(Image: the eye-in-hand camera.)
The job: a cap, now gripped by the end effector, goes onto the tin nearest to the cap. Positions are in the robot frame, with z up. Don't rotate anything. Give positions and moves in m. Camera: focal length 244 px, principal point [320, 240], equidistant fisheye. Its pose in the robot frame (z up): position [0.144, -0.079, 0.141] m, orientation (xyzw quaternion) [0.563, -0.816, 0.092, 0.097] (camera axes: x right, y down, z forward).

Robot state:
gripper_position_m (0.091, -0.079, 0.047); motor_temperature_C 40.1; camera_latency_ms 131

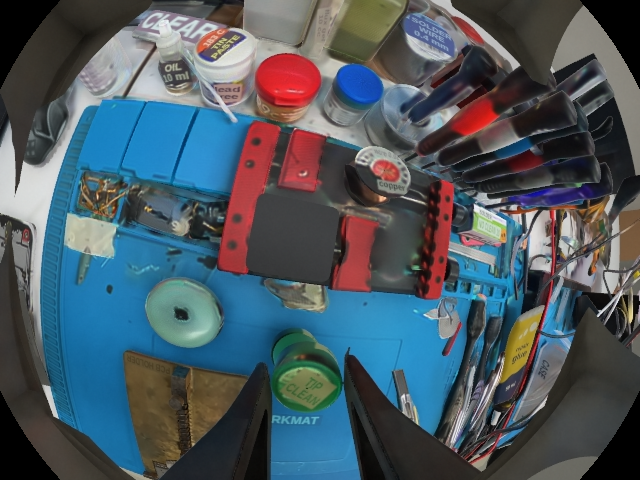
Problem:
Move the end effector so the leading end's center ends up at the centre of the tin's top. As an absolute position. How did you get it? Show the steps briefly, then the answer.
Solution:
Now at (0.091, -0.079, 0.047)
Move by (-0.002, 0.002, -0.010)
x: 0.091 - 0.002 = 0.089
y: -0.079 + 0.002 = -0.077
z: 0.047 - 0.010 = 0.037
So: (0.089, -0.077, 0.037)
